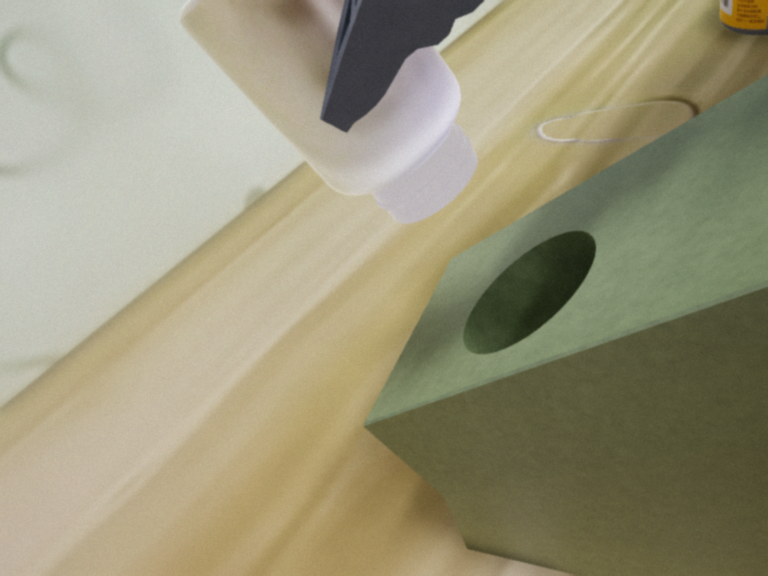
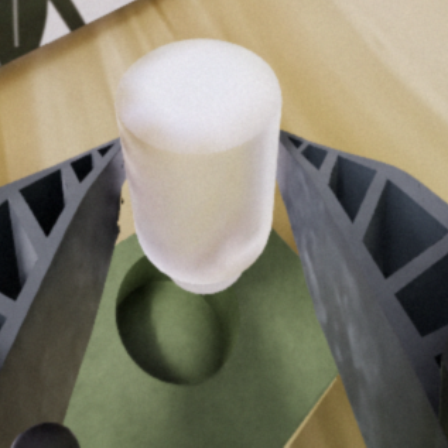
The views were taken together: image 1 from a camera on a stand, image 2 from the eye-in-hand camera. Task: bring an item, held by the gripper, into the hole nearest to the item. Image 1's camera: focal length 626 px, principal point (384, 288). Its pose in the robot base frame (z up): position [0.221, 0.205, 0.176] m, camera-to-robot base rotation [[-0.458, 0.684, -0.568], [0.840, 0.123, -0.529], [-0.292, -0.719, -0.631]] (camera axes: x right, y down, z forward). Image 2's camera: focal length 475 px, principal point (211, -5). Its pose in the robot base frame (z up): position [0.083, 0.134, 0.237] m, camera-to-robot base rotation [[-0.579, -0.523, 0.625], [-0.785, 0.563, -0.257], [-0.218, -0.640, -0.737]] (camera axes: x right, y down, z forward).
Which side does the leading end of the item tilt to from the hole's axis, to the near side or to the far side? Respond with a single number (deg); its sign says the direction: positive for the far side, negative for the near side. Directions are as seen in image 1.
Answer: 15
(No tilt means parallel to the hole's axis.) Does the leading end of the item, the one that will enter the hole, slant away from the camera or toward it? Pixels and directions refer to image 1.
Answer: away
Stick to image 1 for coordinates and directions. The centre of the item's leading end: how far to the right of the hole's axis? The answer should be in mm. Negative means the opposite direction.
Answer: 1
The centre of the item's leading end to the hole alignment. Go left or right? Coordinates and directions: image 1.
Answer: Left
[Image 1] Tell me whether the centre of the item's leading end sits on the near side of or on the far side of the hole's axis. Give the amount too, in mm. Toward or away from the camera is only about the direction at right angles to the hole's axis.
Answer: 0 mm
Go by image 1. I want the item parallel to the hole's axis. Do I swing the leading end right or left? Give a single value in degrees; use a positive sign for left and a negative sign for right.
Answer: -4
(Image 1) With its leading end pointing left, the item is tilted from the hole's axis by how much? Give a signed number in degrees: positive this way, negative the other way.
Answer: 4
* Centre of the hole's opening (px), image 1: (525, 290)
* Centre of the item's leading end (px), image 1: (433, 185)
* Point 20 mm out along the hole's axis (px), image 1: (465, 228)
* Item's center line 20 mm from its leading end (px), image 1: (375, 113)
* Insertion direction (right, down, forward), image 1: [0.70, 0.67, 0.24]
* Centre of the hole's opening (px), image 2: (179, 307)
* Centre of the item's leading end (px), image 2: (205, 249)
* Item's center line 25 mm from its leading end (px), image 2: (202, 186)
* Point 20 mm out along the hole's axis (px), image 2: (194, 269)
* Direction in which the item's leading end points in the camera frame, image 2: [0.02, 0.85, 0.52]
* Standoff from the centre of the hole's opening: 32 mm
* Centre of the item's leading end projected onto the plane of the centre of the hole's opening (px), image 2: (179, 313)
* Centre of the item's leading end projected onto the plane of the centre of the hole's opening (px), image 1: (529, 285)
